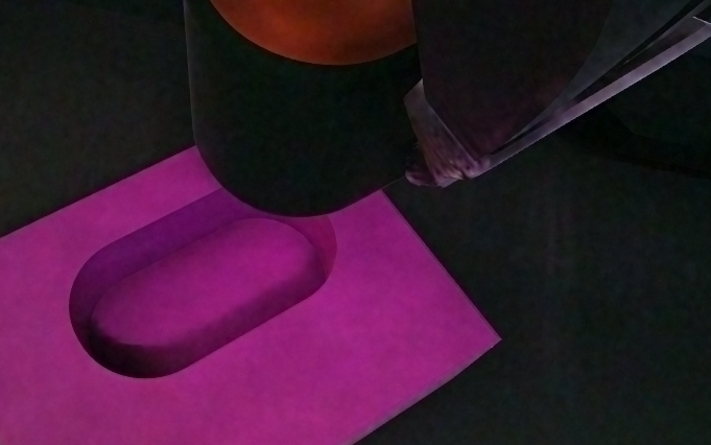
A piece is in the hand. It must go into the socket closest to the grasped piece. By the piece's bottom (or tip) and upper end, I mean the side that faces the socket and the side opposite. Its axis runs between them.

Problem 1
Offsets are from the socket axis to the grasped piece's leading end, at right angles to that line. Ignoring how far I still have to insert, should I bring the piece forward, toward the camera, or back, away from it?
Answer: I should bring it forward.
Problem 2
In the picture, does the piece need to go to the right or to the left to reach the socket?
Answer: It needs to go to the left.
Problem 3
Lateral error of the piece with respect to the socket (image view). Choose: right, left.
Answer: Right
